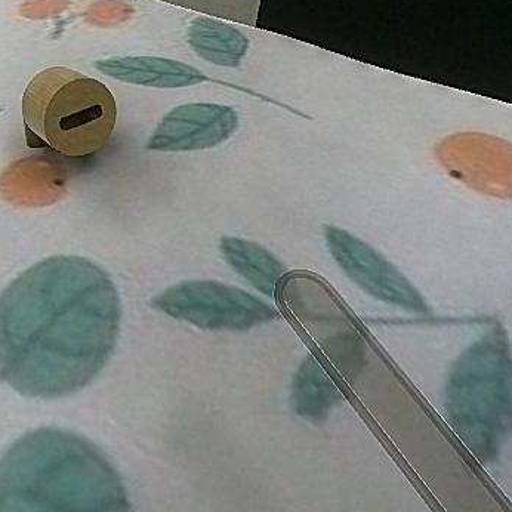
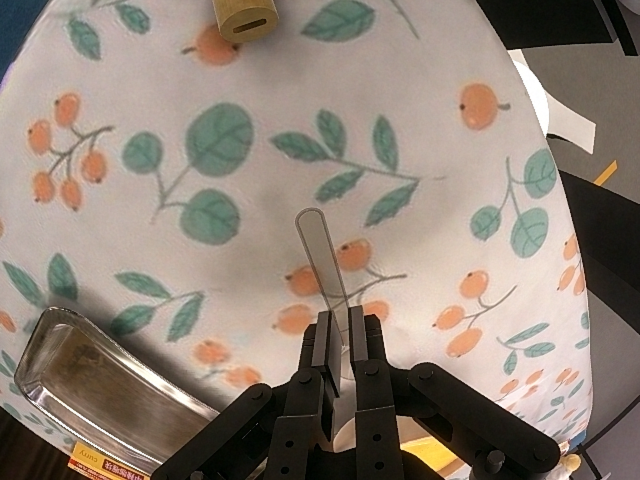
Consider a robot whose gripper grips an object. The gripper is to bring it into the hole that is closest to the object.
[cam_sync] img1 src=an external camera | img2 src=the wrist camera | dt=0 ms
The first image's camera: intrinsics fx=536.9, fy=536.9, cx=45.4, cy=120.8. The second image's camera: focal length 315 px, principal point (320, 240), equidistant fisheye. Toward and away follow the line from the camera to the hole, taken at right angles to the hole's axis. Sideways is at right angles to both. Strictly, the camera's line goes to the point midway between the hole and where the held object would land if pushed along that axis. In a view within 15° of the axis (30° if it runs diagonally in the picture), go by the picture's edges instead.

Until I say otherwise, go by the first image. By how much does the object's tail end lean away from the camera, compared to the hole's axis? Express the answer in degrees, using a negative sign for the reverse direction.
26.4
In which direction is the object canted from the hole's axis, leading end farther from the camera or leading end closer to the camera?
Closer
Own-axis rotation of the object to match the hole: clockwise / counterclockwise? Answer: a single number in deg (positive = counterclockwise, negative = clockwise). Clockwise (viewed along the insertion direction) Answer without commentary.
6.7
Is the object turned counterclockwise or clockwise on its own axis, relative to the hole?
Clockwise
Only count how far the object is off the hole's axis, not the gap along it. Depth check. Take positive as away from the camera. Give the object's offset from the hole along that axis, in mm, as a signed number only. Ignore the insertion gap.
+5
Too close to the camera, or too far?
Too far.
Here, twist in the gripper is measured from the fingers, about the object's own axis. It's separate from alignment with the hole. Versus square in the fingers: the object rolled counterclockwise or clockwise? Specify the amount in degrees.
Clockwise, 15.4°
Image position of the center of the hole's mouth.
(81, 117)
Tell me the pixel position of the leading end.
(285, 272)
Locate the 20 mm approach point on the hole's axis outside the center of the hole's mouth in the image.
(116, 139)
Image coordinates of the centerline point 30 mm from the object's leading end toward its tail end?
(441, 472)
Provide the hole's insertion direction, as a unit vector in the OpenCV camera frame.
[-0.37, -0.27, 0.89]
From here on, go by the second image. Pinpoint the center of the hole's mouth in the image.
(249, 26)
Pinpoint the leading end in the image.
(306, 208)
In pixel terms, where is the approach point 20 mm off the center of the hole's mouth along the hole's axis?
(261, 68)
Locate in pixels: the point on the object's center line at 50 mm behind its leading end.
(336, 300)
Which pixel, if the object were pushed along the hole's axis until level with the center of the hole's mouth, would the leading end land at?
(254, 34)
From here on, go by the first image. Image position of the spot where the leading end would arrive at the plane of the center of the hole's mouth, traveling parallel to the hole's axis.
(87, 138)
